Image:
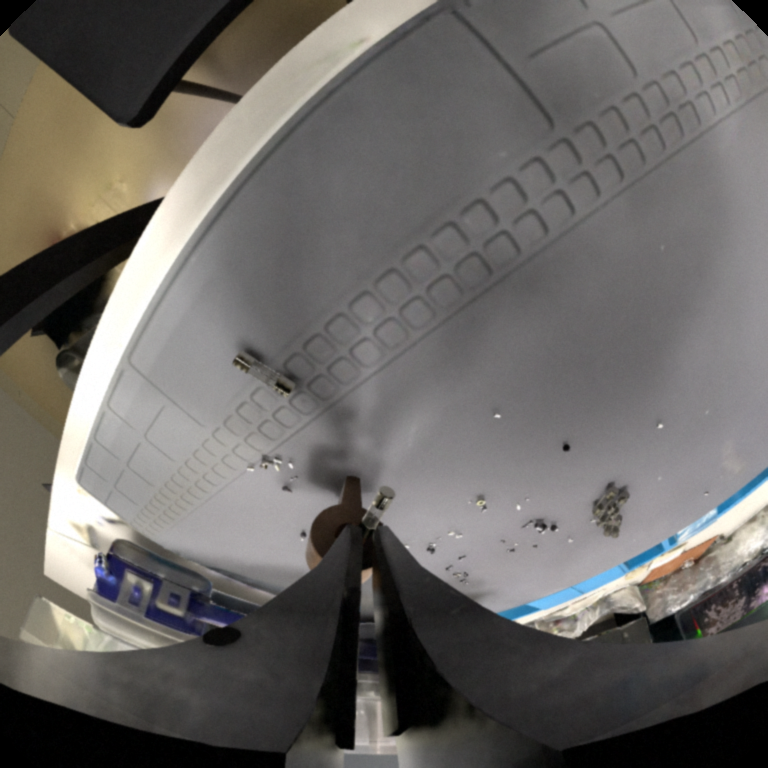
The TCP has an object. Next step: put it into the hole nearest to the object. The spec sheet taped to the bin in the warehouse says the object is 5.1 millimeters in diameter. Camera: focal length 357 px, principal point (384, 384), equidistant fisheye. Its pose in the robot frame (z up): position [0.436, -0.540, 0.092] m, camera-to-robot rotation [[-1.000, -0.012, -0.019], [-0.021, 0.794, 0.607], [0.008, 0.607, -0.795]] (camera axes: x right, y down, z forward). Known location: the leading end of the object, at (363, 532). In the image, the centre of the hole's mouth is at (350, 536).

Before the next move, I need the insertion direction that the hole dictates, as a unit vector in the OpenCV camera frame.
[-0.27, 0.77, 0.58]

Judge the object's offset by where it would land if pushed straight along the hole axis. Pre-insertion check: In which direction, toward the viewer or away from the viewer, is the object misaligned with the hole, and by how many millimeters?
Toward the viewer, 3.0 mm

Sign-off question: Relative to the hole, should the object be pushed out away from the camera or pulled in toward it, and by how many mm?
Out away from the camera, 3.0 mm

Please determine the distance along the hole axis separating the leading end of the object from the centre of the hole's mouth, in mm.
11.1

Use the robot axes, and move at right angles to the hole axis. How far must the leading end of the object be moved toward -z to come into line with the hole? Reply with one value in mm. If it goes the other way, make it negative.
4.0

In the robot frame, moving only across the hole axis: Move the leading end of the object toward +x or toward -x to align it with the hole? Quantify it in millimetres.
2.2 mm +x

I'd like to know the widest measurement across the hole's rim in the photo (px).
31

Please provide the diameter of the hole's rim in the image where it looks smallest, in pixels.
26

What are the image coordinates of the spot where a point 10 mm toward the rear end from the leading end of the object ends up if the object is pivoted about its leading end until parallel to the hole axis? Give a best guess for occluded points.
(371, 516)

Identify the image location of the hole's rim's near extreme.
(344, 548)

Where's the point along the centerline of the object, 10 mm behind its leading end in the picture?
(375, 512)

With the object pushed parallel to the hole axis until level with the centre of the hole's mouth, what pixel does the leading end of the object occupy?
(356, 547)

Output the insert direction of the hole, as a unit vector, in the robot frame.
[0.25, 0.97, 0.00]

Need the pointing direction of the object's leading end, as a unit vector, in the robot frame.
[0.36, 0.92, 0.18]

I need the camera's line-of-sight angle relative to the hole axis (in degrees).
30

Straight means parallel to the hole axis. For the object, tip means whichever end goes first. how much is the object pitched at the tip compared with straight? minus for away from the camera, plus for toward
+12°

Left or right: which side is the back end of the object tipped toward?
Right

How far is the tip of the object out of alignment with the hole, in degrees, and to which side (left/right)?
3 degrees, left

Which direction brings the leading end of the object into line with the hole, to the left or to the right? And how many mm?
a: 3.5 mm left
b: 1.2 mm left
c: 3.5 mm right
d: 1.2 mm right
a

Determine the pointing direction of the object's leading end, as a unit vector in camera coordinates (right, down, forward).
[-0.37, 0.83, 0.41]

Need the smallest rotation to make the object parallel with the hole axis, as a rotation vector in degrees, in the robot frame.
[-10, 3, 6]
